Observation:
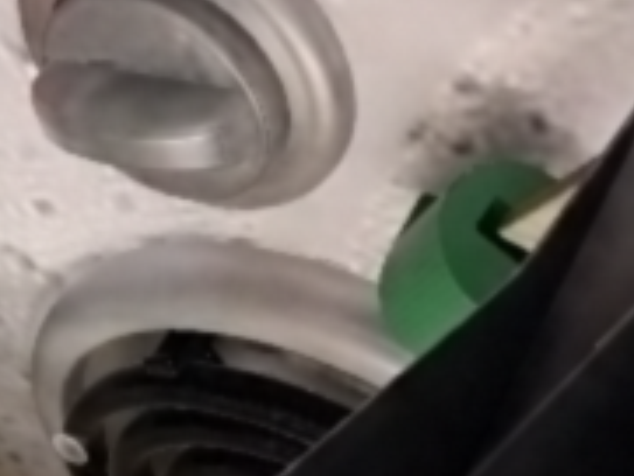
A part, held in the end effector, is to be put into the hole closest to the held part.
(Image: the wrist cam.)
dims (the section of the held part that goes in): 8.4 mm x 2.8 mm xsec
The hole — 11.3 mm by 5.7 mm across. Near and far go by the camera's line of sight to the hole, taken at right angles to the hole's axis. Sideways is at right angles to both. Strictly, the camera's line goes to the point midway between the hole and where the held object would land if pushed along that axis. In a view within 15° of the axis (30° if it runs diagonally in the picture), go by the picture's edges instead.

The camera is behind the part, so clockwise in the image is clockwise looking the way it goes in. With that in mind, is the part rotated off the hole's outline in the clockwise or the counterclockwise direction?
It's rotated off in the counterclockwise direction.
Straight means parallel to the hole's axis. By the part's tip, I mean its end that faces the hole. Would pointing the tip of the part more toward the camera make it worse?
No
